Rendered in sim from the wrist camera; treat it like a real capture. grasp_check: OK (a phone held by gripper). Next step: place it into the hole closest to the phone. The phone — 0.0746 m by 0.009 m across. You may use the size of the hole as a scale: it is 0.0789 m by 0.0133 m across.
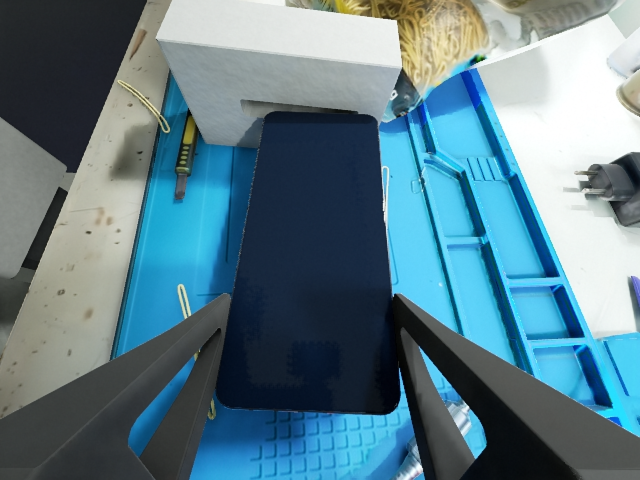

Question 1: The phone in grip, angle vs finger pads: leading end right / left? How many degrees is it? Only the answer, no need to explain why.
1° right
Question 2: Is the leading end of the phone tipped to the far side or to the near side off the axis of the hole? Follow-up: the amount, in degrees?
3° to the far side
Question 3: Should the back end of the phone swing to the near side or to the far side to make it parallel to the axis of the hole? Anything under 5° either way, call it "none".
none
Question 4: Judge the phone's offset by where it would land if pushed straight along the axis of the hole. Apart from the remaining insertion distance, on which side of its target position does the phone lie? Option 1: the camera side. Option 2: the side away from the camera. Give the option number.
1
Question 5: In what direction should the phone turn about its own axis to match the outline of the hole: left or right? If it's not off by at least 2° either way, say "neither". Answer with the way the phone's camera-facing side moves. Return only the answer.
Right
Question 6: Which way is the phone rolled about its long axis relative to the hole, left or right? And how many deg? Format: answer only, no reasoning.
4° left
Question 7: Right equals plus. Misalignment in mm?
14 mm
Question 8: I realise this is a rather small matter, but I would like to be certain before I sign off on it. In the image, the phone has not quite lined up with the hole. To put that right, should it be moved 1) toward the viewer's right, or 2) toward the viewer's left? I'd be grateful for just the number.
2
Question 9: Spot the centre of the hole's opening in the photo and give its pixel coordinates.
[300, 113]
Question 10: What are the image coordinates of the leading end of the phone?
[321, 117]
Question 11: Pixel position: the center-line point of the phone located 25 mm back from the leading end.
[319, 145]
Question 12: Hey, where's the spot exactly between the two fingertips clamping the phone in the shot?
[311, 304]
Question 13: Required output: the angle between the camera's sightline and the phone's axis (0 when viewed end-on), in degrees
40
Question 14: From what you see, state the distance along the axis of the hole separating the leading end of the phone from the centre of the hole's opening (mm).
5
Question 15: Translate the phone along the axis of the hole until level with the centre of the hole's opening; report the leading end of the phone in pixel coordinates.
[321, 111]
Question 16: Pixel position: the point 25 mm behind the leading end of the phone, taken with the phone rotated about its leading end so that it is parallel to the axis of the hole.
[319, 146]
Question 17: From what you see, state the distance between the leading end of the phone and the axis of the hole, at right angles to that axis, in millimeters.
15
